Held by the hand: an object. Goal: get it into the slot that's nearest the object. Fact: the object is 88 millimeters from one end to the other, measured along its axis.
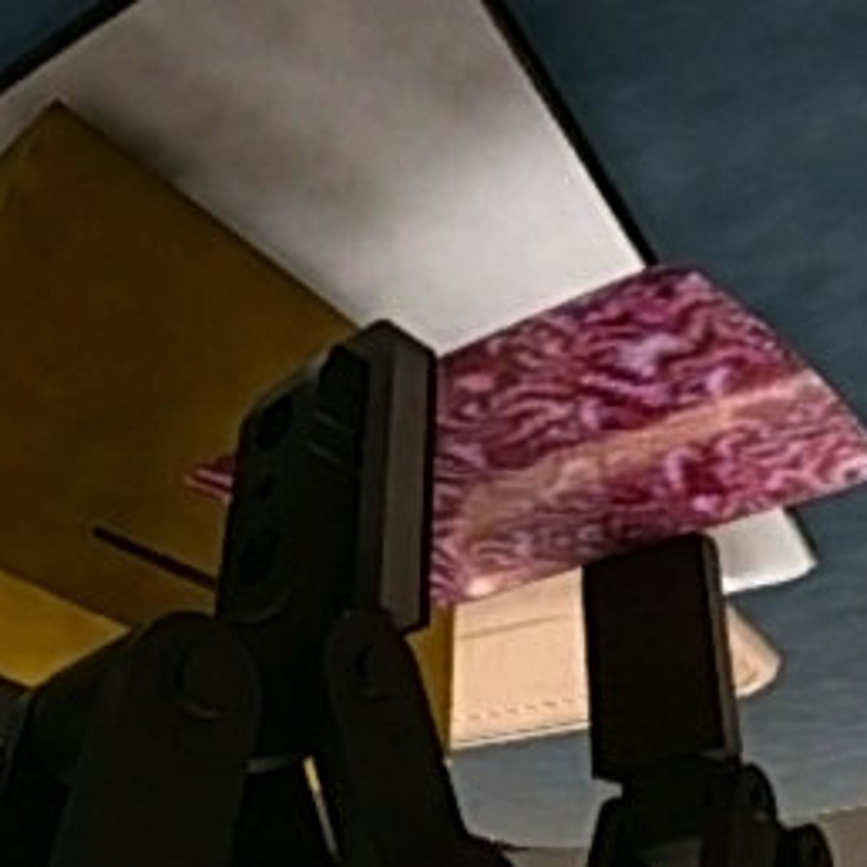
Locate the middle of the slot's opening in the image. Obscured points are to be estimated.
[221, 587]
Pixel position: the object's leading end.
[318, 548]
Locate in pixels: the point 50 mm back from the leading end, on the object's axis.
[554, 460]
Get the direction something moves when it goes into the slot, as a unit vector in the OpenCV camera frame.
[-0.81, 0.28, 0.51]
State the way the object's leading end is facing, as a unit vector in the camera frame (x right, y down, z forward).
[-0.77, 0.24, 0.59]
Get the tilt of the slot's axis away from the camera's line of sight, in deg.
43 degrees
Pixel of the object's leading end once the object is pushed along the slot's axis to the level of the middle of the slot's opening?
[211, 591]
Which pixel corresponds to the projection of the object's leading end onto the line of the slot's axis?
[328, 544]
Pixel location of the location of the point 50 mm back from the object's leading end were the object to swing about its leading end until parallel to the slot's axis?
[570, 447]
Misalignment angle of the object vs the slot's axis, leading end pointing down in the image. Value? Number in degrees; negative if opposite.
-1
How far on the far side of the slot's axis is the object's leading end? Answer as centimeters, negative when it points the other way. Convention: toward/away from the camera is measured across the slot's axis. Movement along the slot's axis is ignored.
-0.3
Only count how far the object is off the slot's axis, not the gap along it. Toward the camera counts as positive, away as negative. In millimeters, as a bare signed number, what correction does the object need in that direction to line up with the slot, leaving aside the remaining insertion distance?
-3
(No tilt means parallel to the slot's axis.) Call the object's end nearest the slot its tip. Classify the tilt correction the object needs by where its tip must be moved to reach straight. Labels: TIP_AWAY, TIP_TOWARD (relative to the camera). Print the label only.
TIP_TOWARD
